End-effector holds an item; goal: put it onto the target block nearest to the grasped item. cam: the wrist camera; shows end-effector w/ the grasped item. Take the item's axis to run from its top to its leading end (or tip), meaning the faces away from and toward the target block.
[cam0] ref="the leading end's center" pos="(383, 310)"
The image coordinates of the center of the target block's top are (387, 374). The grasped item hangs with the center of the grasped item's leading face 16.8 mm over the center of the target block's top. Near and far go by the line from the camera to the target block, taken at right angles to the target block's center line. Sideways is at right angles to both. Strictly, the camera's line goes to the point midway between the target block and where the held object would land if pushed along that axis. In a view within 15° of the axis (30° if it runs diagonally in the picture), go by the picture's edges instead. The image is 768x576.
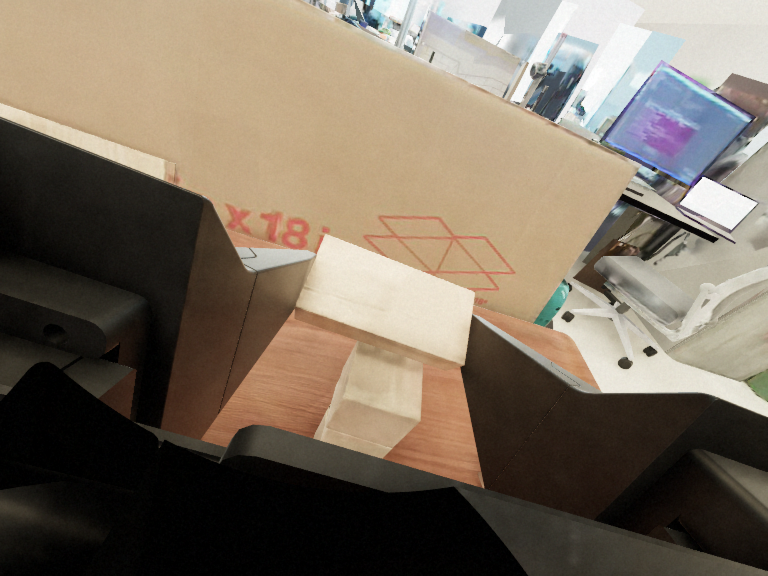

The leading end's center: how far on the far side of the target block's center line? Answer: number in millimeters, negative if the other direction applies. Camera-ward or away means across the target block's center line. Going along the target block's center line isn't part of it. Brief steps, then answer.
Leading end at (383, 310), target block at (387, 374)
Gap along the axis ≈ 16.8 mm
Pushed straight on, it lands at (369, 336)
Its miss has a component of 21.7 px further from the camera
Scale that way ≈ 1.92 px/mm
Offset = 21.7 / 1.92 = 11.3 mm
Answer: 11.3
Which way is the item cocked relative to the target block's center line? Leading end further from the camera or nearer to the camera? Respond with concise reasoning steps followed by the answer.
If it were straight, the item would be seen about 47° from end-on
It's seen about 24° from end-on
Its top leans 47 - 24 = 23° nearer to the camera, so its leading end points further from the camera
Answer: Further
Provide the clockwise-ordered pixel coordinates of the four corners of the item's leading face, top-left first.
(321, 252), (457, 304), (446, 371), (293, 319)
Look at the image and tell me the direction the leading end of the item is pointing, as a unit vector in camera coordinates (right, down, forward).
[-0.28, 0.36, 0.89]
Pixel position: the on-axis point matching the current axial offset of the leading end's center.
(404, 350)
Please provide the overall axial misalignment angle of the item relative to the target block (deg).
24
